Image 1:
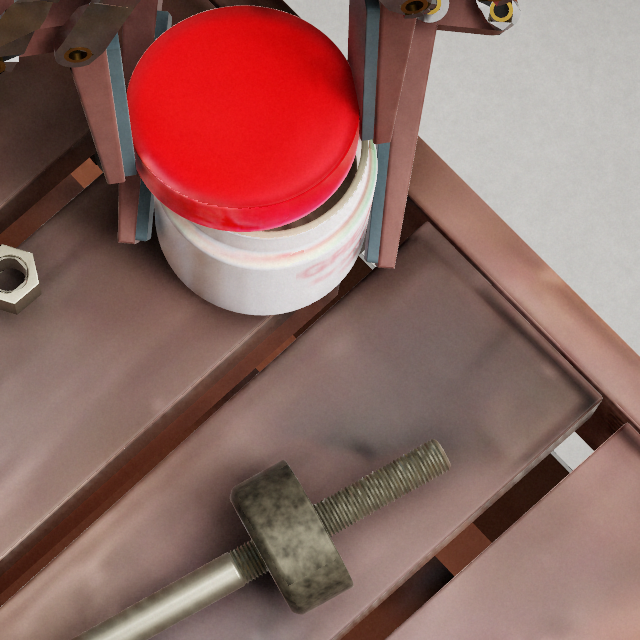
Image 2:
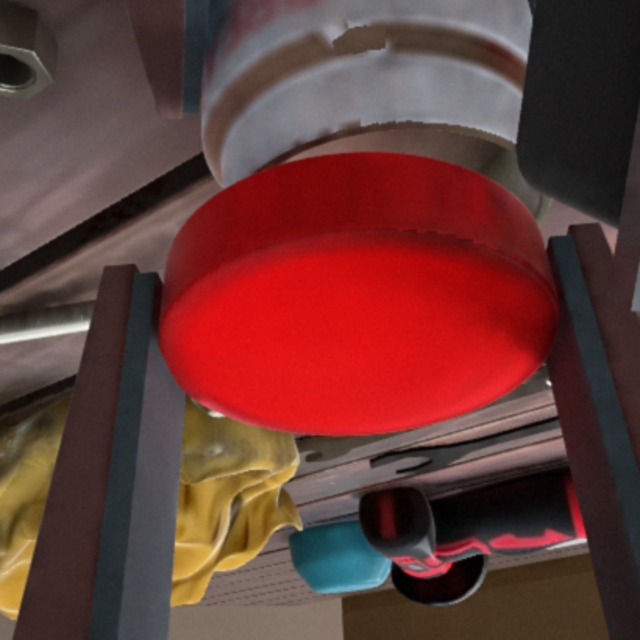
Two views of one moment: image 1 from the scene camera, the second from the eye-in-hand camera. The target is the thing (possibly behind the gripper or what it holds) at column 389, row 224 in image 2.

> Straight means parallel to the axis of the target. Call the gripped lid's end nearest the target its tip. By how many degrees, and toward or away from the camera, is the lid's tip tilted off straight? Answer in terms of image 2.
8.7 degrees, away from the camera.
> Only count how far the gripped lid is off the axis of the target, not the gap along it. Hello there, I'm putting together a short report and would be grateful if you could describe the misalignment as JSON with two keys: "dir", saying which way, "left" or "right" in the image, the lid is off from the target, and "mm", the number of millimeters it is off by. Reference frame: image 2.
{"dir": "left", "mm": 5.9}
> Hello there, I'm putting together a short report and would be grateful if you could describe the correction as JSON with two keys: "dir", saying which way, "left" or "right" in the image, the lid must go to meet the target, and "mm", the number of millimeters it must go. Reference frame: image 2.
{"dir": "right", "mm": 5.9}
